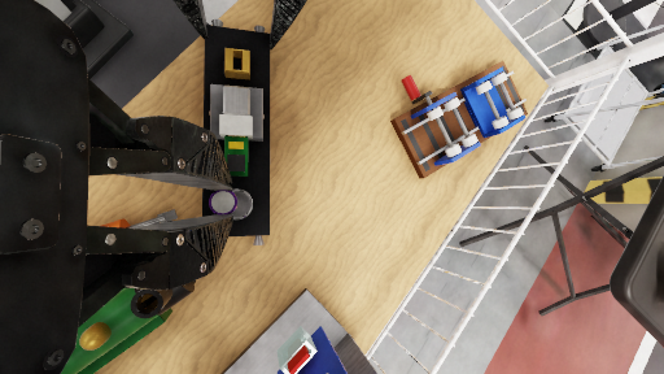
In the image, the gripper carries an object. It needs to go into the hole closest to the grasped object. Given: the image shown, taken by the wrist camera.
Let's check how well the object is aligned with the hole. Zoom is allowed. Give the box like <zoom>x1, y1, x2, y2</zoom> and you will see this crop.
<zoom>160, 150, 290, 280</zoom>
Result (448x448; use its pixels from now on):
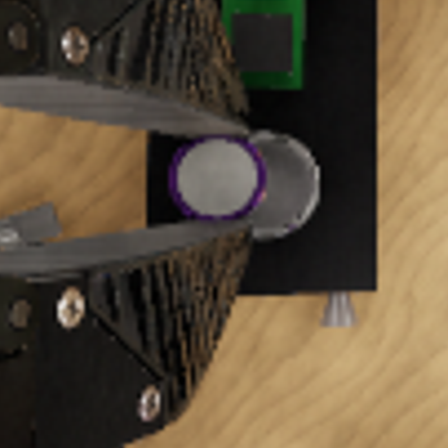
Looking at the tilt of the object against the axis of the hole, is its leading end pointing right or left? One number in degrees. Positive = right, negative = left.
0
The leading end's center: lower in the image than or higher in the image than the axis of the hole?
Higher
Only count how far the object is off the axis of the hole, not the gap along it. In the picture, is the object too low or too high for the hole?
It's too high in the picture.
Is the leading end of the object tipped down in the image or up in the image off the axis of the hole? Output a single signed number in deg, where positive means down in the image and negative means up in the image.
1
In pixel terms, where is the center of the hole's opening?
[263, 184]
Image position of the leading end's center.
[221, 178]
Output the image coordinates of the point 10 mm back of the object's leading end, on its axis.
[217, 177]
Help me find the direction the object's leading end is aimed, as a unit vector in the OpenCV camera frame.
[-0.27, 0.06, 0.96]
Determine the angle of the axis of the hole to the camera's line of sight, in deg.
3
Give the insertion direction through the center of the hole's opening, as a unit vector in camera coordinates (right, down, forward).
[-0.26, 0.04, 0.97]
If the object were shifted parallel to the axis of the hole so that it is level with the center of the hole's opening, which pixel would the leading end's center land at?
[224, 178]
